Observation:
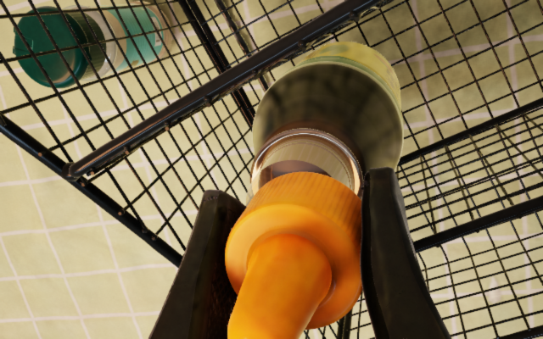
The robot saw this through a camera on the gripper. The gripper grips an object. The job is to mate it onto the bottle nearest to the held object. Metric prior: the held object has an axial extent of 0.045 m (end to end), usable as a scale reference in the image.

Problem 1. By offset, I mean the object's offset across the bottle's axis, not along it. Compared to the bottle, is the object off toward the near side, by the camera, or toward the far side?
Toward the far side, 2.0 mm.
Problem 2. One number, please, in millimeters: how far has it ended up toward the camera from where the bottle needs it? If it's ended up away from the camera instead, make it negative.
-2.0 mm
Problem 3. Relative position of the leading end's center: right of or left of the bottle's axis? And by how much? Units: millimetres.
5.3 mm right
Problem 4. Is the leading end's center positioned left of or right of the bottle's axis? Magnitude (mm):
5.3 mm right
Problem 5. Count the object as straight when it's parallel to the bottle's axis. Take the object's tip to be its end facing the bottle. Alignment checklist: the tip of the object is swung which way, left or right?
right
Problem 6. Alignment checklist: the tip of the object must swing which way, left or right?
left
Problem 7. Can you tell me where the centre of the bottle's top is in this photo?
[303, 188]
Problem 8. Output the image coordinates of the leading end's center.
[308, 232]
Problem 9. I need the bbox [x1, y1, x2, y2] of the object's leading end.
[246, 170, 375, 290]
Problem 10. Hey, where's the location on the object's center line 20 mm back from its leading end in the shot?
[288, 274]
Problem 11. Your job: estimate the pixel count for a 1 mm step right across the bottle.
3.7
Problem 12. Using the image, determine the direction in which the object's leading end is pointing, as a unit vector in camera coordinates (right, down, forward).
[0.27, -0.31, 0.91]
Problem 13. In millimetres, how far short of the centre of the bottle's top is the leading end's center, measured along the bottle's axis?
19.9 mm
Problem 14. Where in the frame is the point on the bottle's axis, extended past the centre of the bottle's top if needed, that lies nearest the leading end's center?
[290, 217]
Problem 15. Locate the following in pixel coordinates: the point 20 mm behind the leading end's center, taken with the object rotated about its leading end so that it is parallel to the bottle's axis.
[293, 276]
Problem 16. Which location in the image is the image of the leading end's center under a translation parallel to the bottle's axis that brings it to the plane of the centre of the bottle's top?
[319, 201]
